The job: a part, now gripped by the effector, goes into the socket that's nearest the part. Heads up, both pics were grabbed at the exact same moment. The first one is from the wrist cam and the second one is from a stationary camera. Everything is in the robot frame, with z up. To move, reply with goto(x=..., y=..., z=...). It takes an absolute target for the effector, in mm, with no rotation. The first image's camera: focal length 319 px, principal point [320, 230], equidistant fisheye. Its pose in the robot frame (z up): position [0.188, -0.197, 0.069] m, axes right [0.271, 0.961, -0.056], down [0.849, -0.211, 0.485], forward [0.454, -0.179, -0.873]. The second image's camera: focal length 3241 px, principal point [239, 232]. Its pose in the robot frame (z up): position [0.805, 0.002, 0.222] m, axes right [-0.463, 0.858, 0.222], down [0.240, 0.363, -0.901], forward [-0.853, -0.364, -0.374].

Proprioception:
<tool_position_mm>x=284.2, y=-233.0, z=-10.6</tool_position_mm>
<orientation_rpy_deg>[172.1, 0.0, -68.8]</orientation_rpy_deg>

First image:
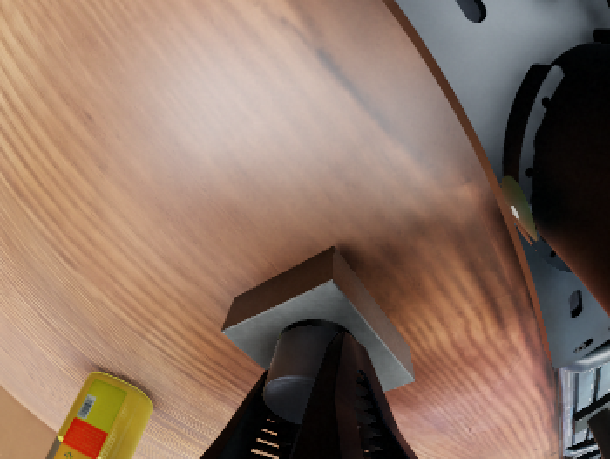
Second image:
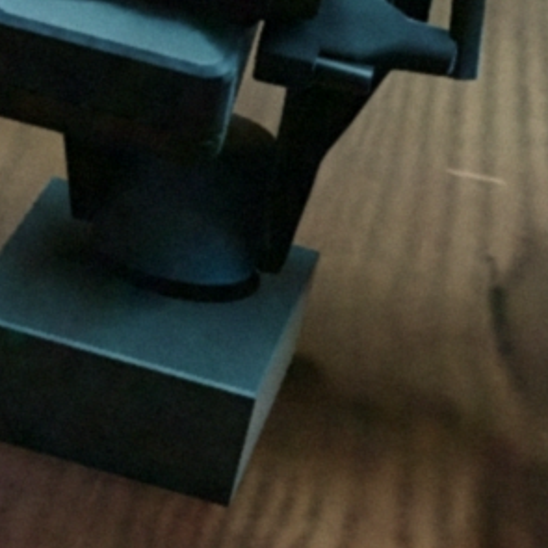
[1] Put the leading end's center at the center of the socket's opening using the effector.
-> goto(x=282.5, y=-231.8, z=-12.9)

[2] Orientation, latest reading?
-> [172.1, 0.0, -68.8]
